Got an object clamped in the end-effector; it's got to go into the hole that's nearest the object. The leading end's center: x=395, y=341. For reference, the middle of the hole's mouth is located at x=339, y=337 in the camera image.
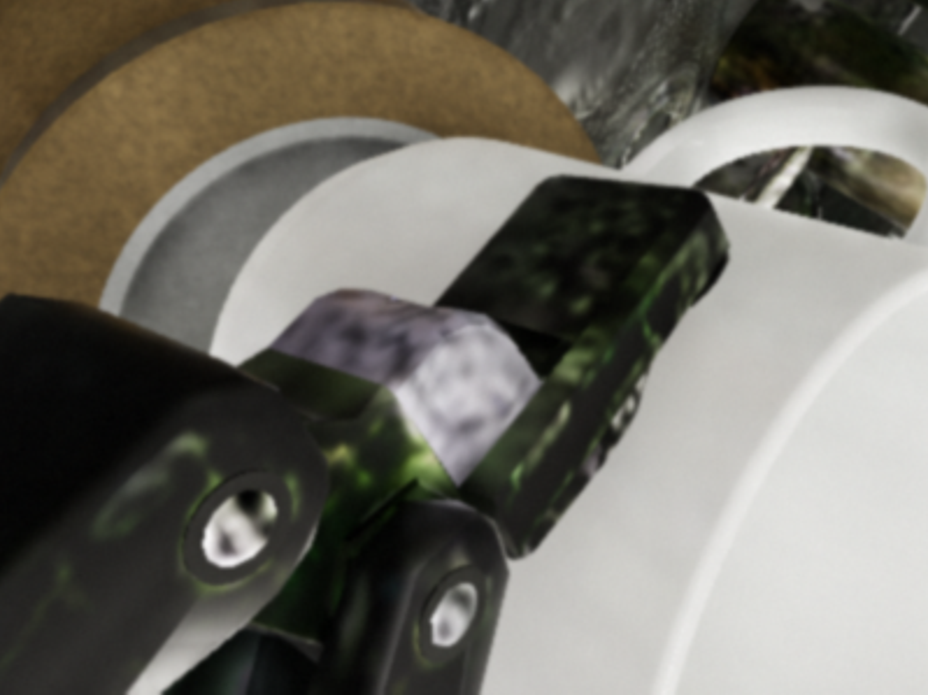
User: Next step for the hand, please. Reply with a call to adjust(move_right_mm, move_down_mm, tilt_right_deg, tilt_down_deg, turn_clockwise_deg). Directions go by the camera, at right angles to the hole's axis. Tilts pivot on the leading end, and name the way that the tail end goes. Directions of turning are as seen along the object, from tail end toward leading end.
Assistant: adjust(-5.5, 5.4, -16, 0, 0)
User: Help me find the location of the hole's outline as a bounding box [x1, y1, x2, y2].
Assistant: [114, 137, 527, 527]
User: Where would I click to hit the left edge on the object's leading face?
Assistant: x=202, y=407
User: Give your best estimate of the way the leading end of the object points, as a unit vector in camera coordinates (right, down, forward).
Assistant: [-0.67, -0.17, 0.72]
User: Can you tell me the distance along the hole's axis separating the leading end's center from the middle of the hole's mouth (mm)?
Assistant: 17.7 mm
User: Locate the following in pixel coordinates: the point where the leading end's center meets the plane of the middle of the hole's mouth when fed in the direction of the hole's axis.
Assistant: x=367, y=304
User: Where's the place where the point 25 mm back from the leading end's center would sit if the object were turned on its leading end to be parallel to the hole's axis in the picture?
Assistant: x=444, y=407
